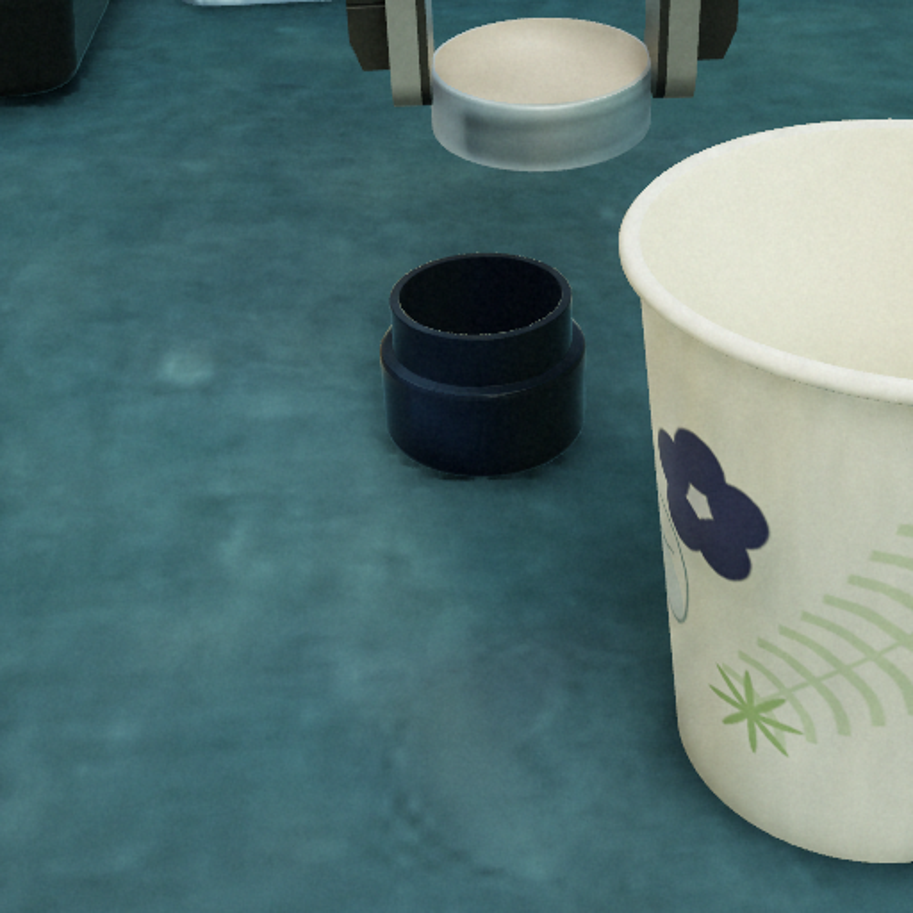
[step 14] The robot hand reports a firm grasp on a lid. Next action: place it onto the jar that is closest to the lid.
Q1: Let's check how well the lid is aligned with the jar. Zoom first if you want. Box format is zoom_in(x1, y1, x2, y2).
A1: zoom_in(240, 0, 730, 490)
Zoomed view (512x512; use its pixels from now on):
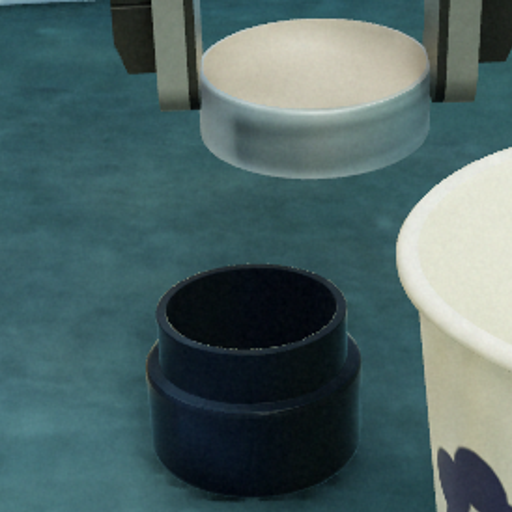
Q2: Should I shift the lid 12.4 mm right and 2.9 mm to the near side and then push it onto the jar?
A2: Not yet. That move goes the wrong way. Swing the lid's upper end 4° to the far side, pivoting on its lower end. Shift the lid 12.4 mm left and 2.9 mm to the near side. Then push it straight on.
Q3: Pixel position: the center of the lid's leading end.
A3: (314, 126)
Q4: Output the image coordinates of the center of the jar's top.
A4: (251, 306)
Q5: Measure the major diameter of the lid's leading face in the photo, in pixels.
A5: 228
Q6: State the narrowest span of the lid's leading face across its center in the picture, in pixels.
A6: 99
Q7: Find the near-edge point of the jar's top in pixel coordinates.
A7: (250, 354)
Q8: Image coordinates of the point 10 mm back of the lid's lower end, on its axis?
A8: (314, 72)
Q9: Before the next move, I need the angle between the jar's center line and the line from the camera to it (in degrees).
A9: 62
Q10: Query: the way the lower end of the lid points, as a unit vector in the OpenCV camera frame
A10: [0.05, 0.78, 0.63]
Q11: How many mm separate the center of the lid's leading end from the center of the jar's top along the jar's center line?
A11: 33.7 mm
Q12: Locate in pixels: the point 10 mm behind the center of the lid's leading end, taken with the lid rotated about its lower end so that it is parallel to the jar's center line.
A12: (313, 71)
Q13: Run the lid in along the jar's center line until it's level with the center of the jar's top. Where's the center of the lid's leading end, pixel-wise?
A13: (316, 296)
